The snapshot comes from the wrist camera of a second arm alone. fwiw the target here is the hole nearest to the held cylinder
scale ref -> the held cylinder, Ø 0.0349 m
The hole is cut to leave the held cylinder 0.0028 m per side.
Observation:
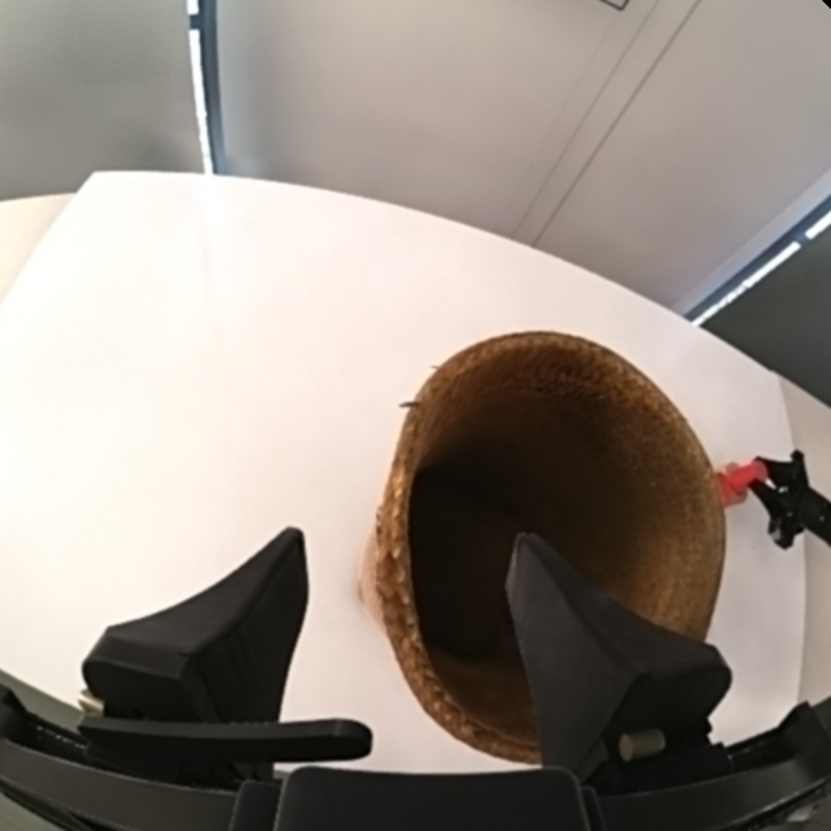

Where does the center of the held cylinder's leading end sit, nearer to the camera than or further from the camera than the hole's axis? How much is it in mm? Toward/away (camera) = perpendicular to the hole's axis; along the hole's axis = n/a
Unclear from this view: somewhere between 19.0 mm nearer and 3.0 mm further. I'd look again from closer, or from another side.
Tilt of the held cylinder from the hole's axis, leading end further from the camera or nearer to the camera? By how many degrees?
further, 1 degree
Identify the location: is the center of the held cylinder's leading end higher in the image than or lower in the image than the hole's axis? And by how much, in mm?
Can't tell exactly from this view: probably between 9.0 mm higher and 3.0 mm lower. I'd look again from closer, or from another side.
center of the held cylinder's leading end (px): (737, 480)
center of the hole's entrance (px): (737, 482)
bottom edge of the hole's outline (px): (740, 495)
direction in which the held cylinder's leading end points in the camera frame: [-0.19, 0.27, 0.94]
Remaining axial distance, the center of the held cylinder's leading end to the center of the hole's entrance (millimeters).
Hard to tell from this far: roughly 0 to 21 mm. A closer look would settle it.
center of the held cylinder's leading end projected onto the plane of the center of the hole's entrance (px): (736, 480)
